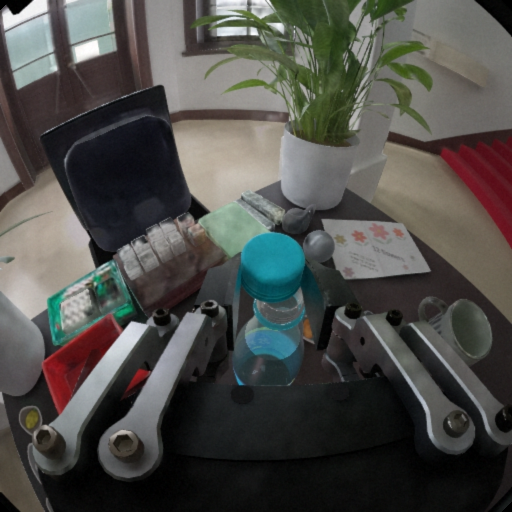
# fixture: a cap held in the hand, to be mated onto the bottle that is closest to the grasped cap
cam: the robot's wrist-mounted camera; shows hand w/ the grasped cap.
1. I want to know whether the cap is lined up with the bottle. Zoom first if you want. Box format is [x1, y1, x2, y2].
[220, 230, 350, 360]
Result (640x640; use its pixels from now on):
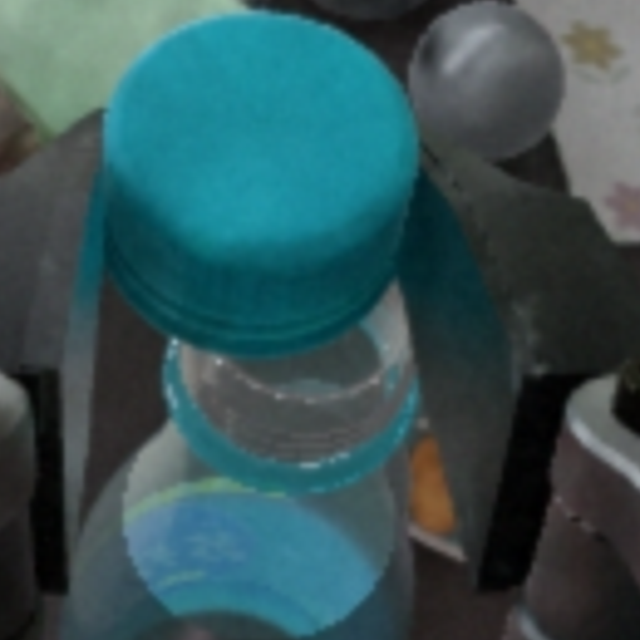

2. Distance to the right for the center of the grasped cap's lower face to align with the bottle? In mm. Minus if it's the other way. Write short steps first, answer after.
Lower end at x=251, y=220, bottle at x=307, y=306
Gap along the axis ≈ 5.2 mm
Pushed straight on, it lands at x=247, y=248
Its miss has a component of 68.7 px to the left
Scale that way ≈ 9.41 px/mm
Offset = 68.7 / 9.41 = 7.3 mm
=> +7.3

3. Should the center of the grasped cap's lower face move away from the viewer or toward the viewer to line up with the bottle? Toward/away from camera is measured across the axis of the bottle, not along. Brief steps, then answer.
Lower end at x=251, y=220, bottle at x=307, y=306
Gap along the axis ≈ 5.2 mm
Pushed straight on, it lands at x=247, y=248
Its miss has a component of 46.7 px away from the viewer
Scale that way ≈ 7.9 px/mm
Offset = 46.7 / 7.9 = 5.9 mm
=> toward

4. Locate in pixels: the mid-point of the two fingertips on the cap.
x=247, y=138

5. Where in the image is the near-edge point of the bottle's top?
x=291, y=408

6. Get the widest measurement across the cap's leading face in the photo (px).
307

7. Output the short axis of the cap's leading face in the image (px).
261

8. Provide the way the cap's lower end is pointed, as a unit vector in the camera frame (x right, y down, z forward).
[-0.02, 0.59, 0.81]

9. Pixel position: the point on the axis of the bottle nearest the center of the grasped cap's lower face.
x=313, y=279

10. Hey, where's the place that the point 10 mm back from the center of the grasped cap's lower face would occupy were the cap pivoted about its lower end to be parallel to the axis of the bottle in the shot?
x=258, y=162
